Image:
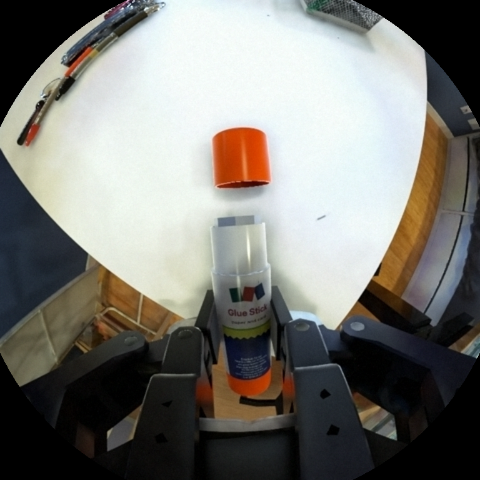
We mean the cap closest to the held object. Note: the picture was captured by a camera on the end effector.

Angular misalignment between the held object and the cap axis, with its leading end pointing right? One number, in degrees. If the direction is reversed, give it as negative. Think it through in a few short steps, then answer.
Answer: Leading end at (236, 216)
50 mm back along its center line: (244, 317)
If it were straight, that would be at (244, 313)
The difference has a component of 0.2 px left
At about 1.94 px/mm, that's 0.2 / 1.94 = 0.1 mm
Its tail end leans asin(0.1 / 50) = 0° that way
So: 0

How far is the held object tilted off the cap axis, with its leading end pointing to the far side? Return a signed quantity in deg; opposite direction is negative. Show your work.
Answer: Leading end at (236, 216)
50 mm back along its center line: (244, 317)
If it were straight, that would be at (244, 313)
The difference has a component of 3.6 px to the near side
At about 1.06 px/mm, that's 3.6 / 1.06 = 3.4 mm
Its tail end leans asin(3.4 / 50) = 4° that way, so its leading end points to the far side
So: 4
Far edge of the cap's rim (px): (242, 187)
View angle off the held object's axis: 89°
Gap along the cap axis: 14.9 mm
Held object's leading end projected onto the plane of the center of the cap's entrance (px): (234, 183)
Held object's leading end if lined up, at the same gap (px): (245, 215)
